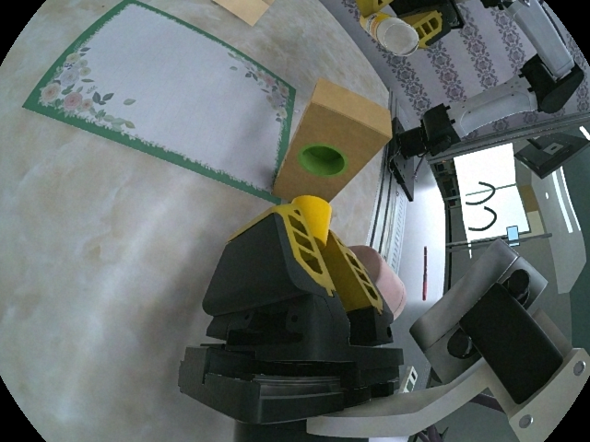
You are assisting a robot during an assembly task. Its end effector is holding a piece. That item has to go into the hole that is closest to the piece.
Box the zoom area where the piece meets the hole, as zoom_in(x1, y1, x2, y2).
zoom_in(260, 130, 370, 240)
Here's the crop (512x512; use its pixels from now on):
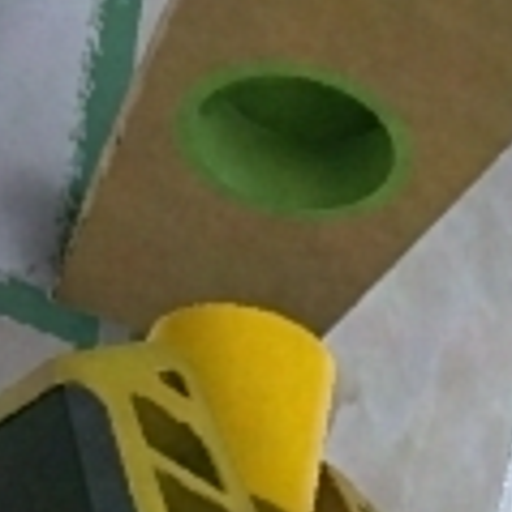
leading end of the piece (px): (240, 359)
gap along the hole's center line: 36 mm

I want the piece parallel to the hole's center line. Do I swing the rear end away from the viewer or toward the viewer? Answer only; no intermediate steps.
away
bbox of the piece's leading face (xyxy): [147, 303, 334, 408]
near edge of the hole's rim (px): (307, 78)
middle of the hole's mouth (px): (292, 146)
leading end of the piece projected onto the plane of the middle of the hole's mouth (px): (285, 157)

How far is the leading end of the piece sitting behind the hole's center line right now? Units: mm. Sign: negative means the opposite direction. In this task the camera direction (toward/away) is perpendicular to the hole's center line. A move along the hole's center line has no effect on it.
3

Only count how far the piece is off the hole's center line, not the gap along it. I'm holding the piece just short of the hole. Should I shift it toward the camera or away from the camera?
I should shift it toward the camera.
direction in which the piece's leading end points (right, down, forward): [0.21, -0.86, 0.47]
